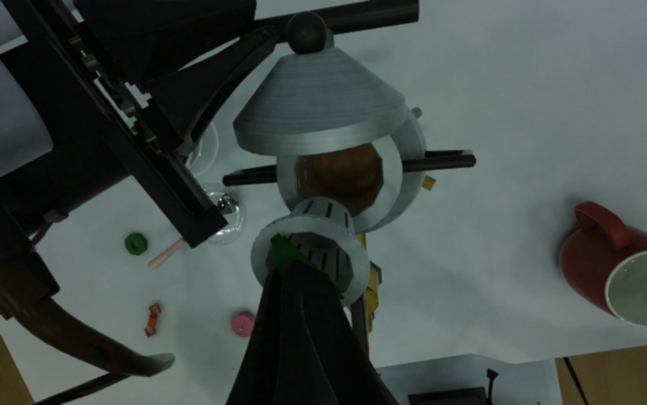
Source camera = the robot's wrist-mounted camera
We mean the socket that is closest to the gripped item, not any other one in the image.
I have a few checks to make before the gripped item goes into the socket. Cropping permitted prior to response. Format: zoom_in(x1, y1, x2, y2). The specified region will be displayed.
zoom_in(210, 80, 470, 340)
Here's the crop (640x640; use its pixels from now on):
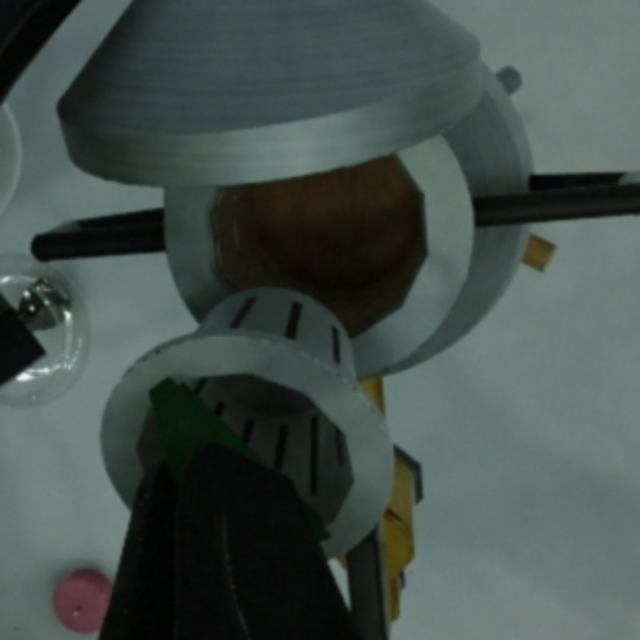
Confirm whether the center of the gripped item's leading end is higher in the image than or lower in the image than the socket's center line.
lower
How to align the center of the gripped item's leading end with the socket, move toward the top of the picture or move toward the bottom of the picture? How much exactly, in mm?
up, 26.4 mm
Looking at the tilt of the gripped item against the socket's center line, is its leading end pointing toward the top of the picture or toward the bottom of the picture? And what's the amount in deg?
up, 16°
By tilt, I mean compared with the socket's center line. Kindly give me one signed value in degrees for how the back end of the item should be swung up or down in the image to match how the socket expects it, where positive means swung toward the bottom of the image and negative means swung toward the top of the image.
-16°
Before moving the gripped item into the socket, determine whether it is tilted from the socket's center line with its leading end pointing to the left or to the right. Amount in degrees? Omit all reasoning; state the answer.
0°
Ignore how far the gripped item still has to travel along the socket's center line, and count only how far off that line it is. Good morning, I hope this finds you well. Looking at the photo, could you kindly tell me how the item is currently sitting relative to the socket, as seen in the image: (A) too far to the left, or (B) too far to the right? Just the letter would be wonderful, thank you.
A
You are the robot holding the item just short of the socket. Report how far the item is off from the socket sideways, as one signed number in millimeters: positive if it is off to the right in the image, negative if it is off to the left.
-7.9 mm
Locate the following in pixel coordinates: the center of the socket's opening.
(314, 233)
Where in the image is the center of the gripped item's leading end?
(275, 355)
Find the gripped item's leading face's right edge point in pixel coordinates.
(353, 358)
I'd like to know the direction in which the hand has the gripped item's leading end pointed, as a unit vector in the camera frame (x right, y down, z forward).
[0.15, -0.48, 0.86]
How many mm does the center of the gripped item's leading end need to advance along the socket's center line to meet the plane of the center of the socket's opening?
Unclear from nearly end-on: about 0 to 19 mm. A look from the side would help.
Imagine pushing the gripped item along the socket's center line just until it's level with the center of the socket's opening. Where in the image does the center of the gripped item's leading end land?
(278, 349)
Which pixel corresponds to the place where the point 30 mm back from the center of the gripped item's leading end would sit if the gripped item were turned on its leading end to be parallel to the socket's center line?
(247, 400)
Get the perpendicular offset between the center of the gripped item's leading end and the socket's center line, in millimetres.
27.5 mm
